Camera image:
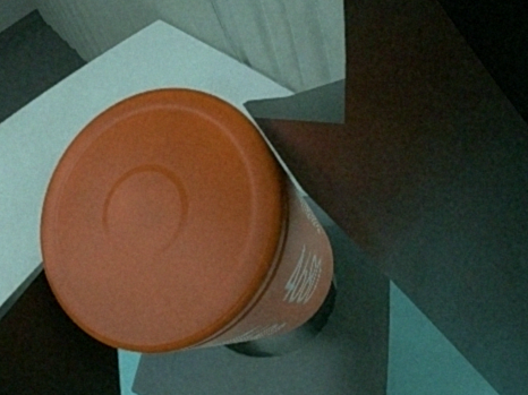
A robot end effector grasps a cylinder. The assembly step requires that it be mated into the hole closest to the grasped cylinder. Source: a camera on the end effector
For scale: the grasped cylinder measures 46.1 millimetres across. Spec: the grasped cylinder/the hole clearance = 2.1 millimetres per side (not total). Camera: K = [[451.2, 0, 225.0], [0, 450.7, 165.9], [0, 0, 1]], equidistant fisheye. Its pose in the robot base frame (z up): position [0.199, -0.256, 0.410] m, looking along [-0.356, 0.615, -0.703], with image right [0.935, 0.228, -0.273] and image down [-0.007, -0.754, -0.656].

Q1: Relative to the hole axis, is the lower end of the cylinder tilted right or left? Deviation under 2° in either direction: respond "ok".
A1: Right
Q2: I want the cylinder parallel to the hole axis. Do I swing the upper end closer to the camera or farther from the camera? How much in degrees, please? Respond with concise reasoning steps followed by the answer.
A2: Lower end at (262, 266)
50 mm back along its center line: (207, 241)
If it were straight, that would be at (219, 165)
The difference has a component of 54.3 px closer to the camera
At about 3.22 px/mm, that's 54.3 / 3.22 = 16.9 mm
Its upper end leans asin(16.9 / 50) = 20° that way, so its lower end points farther from the camera
Answer: Farther, 20°
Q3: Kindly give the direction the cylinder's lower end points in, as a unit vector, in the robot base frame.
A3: [-0.02, 0.38, -0.92]
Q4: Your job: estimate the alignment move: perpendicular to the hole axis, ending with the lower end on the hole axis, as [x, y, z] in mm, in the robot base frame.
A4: [-3.3, 1.5, 0.0]
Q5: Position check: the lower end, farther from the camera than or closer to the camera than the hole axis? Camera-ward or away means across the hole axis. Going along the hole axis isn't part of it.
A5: Closer
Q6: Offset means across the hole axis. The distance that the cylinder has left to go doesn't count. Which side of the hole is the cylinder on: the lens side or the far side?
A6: the lens side
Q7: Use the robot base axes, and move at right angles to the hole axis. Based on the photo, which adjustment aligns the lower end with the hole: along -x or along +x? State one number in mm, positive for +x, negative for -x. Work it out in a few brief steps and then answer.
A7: Move right ≈ -2.0 mm, along [0.85, 0.53, 0.00]
Move farther from the camera ≈ 3.0 mm, along [-0.53, 0.85, 0.00]
x: -2.0 × 0.85 + 3.0 × -0.53 = -3.3 mm
Answer: -3.3
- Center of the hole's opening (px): (267, 292)
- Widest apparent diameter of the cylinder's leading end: 140 px
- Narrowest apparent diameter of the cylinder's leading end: 134 px
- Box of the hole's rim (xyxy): [202, 235, 336, 356]
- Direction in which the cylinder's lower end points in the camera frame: [0.32, 0.32, 0.89]
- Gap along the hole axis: 23.6 mm
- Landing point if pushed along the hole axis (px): (275, 296)
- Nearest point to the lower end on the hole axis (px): (253, 261)
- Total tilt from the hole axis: 23°
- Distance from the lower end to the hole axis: 3.6 mm
